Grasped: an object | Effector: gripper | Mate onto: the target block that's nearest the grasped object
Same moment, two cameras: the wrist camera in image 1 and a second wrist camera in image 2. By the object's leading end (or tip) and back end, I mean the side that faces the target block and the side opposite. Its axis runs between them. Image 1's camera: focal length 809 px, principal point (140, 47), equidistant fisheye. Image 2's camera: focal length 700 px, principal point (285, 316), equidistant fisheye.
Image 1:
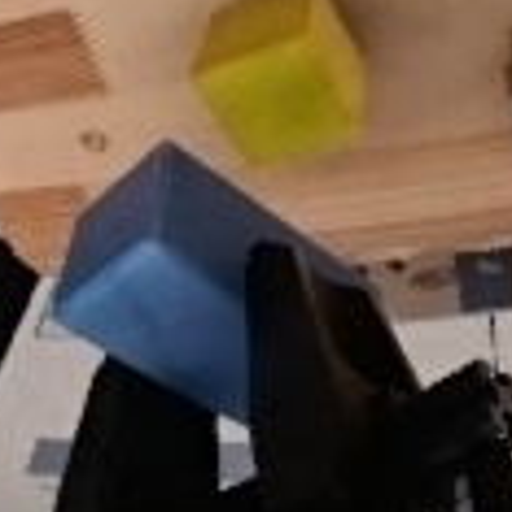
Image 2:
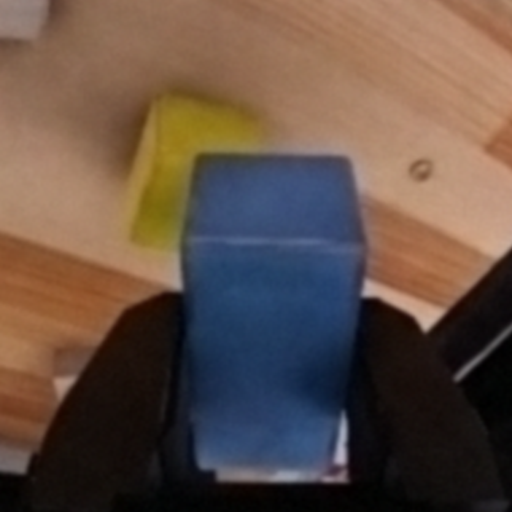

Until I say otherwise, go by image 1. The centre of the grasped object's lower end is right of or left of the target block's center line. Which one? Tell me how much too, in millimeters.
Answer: Left, 1.9 mm
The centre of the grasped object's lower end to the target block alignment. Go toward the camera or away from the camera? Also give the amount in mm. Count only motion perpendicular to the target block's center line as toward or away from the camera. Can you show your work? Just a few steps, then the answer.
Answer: Image 1: leading end at (234, 254), target block at (275, 108)
Image 2: leading end at (268, 277), target block at (198, 210)
Let g be the gap along the axis, d the offset away from image 1's camera, and s the offset to the right in image 1
s ≈ -1.9 mm
In image 1 it looks 31.1 mm out along the axis: 0.63 g + 0.78 d + 0.01 s = 31.1
In image 2 it looks 15.6 mm out along the axis: 0.61 g - 0.41 d - 0.68 s = 15.6
Solving: g = 32.6 mm, d = 13.6 mm
So: Toward, 13.6 mm
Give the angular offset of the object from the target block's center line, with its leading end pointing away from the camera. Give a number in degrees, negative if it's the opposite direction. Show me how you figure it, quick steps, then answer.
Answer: Leading end at (234, 254)
20 mm back along its center line: (230, 329)
If it were straight, that would be at (216, 332)
The difference has a component of 5.0 px toward the camera
At about 3.01 px/mm, that's 5.0 / 3.01 = 1.7 mm
Its back end leans asin(1.7 / 20) = 5° that way, so its leading end points away from the camera
So: +5
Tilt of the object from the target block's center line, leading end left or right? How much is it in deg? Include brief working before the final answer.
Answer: Leading end at (234, 254)
20 mm back along its center line: (230, 329)
If it were straight, that would be at (216, 332)
The difference has a component of 13.9 px right
At about 5.34 px/mm, that's 13.9 / 5.34 = 2.6 mm
Its back end leans asin(2.6 / 20) = 7° that way, so its leading end points left
So: Left, 7°
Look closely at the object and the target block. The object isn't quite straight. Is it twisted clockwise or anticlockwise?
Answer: anticlockwise
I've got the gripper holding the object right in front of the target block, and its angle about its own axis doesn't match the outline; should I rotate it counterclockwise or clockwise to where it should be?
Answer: Rotate it 19° clockwise.
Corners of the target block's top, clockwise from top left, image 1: (185, 77), (304, 34), (362, 139), (249, 172)
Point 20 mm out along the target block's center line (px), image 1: (263, 168)
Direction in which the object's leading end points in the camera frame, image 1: [0.12, -0.51, 0.85]
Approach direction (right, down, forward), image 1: [0.25, -0.55, 0.79]
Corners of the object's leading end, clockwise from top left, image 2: (193, 149), (352, 152), (325, 375), (203, 374)
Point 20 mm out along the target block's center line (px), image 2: (205, 263)
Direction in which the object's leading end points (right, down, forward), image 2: [-0.03, -0.68, 0.73]
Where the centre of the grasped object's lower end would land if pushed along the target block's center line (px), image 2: (248, 186)
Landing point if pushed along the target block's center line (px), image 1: (257, 151)
